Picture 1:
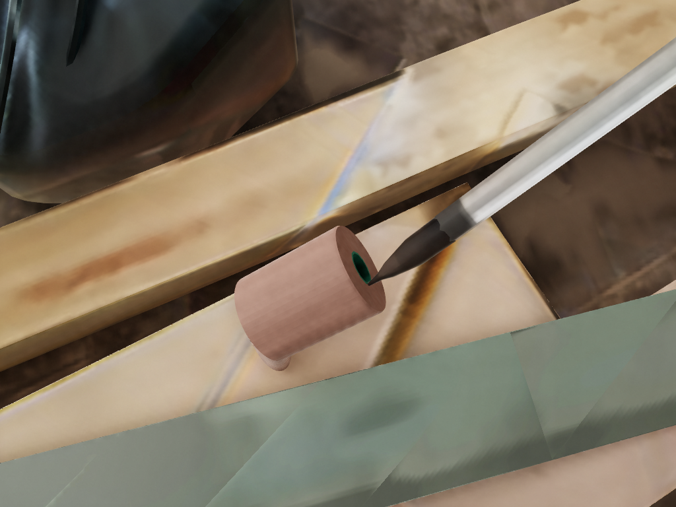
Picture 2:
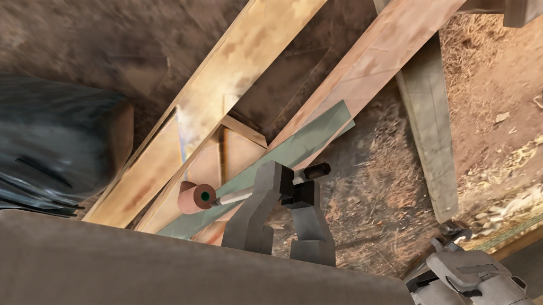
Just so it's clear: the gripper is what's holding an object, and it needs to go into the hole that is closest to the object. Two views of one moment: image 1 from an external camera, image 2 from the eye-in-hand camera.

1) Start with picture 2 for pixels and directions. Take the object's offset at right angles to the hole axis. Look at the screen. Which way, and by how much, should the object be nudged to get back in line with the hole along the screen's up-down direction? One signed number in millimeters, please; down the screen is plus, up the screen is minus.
-9.3 mm

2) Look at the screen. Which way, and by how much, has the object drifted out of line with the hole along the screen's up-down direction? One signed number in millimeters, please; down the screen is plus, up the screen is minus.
+9.3 mm

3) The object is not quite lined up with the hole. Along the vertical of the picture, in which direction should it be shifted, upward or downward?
Upward

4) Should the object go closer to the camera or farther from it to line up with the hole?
Closer

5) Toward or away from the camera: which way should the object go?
Toward the camera

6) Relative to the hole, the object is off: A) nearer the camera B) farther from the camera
B

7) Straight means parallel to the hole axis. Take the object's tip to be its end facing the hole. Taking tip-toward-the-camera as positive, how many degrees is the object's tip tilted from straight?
-9.6 degrees

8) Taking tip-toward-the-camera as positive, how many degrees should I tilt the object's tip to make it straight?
9.6 degrees

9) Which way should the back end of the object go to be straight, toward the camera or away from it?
Away from the camera, by 9.6°.
